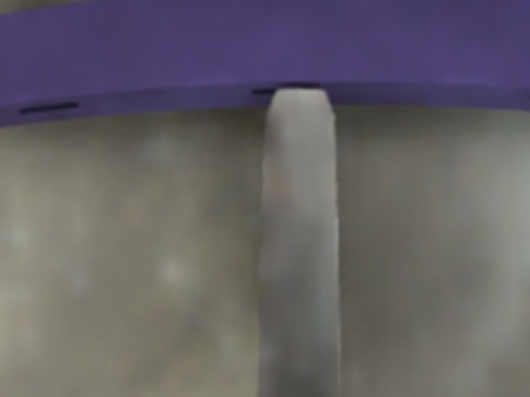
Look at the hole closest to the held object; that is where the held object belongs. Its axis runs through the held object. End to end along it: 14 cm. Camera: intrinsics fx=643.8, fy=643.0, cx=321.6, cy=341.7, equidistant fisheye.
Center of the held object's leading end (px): (300, 89)
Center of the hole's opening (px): (287, 91)
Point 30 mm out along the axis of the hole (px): (288, 266)
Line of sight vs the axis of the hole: 64°
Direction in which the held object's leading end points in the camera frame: [0.01, -0.98, -0.19]
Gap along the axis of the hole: 1.4 mm
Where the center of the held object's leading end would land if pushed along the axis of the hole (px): (300, 82)
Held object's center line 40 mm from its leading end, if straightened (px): (302, 337)
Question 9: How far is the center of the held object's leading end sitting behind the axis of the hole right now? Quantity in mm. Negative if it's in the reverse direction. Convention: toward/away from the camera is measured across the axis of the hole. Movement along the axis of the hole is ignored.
-3.3
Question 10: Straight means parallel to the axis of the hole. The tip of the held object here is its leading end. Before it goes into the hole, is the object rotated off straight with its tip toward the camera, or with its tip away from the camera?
It's rotated with its tip toward the camera.
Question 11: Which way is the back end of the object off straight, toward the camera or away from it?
Away from the camera, by 15°.
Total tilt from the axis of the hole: 15°
